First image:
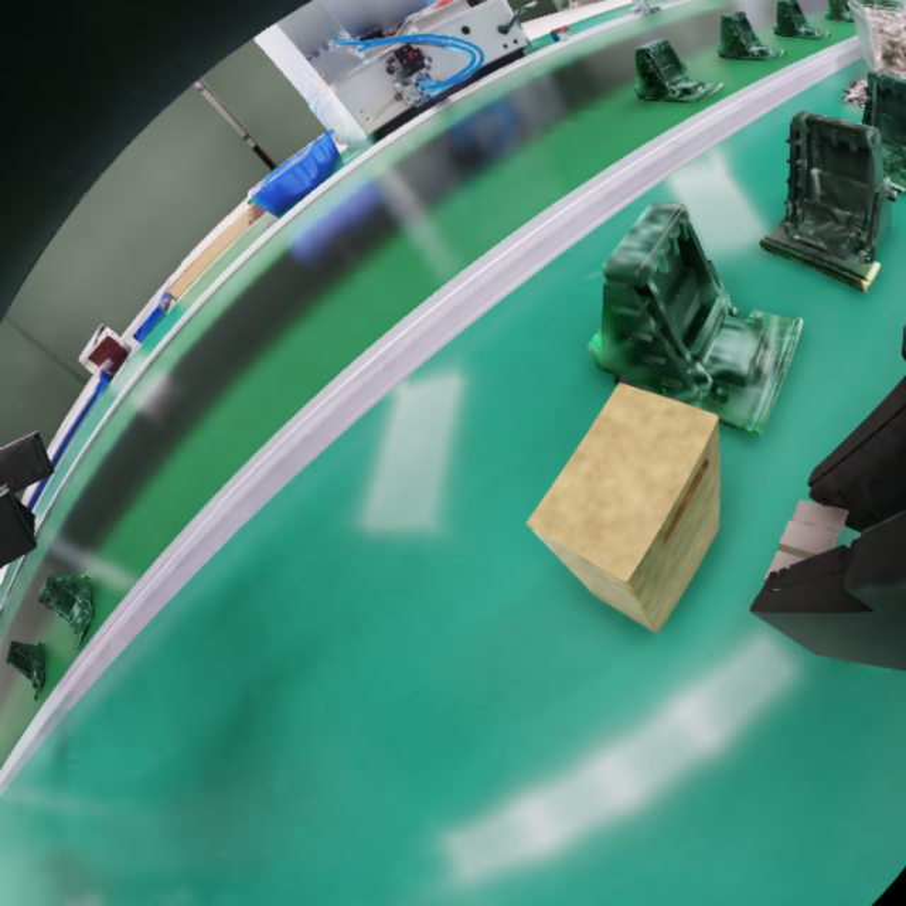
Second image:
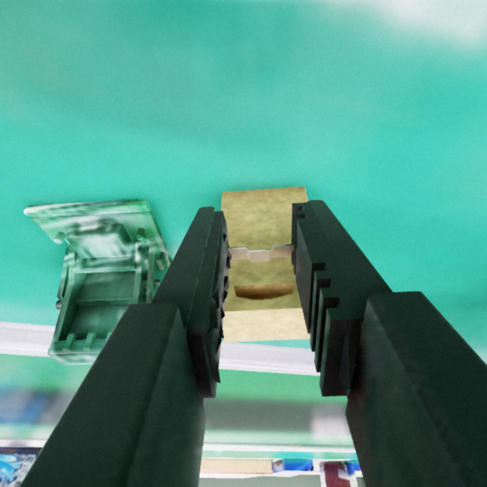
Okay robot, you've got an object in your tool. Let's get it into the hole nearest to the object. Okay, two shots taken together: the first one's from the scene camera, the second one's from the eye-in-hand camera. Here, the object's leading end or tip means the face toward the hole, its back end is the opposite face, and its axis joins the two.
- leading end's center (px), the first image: [783, 539]
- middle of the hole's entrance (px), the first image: [687, 498]
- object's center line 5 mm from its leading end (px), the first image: [807, 546]
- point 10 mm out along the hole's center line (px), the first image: [732, 518]
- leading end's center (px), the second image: [262, 255]
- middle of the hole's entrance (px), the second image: [264, 291]
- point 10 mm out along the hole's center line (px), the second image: [263, 274]
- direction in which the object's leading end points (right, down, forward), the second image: [0.06, 0.30, 0.95]
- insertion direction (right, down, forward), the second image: [0.08, 0.65, 0.75]
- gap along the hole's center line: 20.9 mm
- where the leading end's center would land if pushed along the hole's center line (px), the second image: [264, 296]
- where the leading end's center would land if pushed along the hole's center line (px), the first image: [686, 494]
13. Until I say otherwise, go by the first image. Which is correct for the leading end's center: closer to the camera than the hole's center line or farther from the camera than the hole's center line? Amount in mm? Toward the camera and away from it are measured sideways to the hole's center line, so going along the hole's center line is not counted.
1.6 mm closer
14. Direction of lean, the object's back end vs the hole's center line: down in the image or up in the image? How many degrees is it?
8 deg up
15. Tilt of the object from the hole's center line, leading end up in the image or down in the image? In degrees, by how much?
8 deg down
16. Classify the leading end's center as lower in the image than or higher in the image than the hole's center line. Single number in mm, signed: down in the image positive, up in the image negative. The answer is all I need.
-0.5
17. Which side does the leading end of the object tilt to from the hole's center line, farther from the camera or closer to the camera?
farther
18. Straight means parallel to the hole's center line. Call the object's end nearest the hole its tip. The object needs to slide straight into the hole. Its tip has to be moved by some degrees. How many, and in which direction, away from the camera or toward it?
22 degrees, toward the camera.
